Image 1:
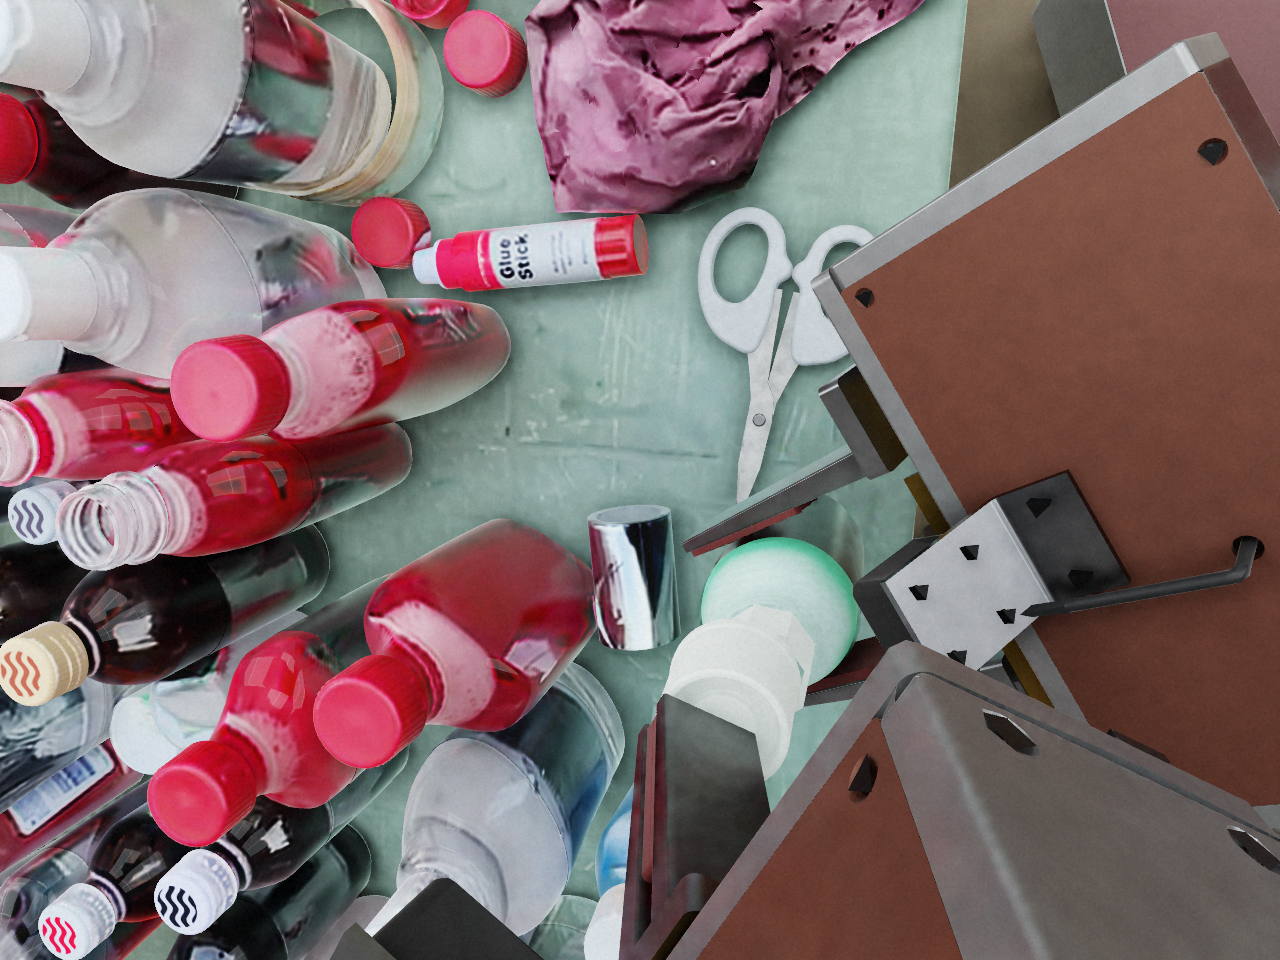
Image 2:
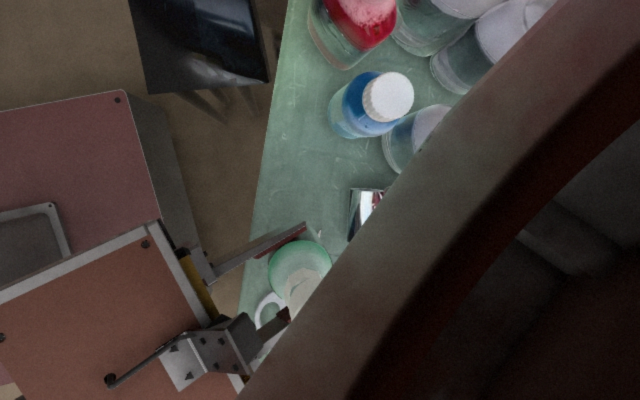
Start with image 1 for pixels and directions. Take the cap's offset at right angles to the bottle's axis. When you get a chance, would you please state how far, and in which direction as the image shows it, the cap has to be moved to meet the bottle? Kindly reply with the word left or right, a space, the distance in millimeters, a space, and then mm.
right 5 mm
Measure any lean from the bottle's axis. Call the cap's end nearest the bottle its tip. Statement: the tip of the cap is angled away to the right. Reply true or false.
false
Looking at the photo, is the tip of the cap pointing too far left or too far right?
It's pointing too far left.
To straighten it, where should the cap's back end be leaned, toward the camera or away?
It should be leaned toward the camera.
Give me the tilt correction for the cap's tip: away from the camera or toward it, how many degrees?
Away from the camera, 2.8°
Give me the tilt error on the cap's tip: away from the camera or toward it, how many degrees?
Toward the camera, 2.8°
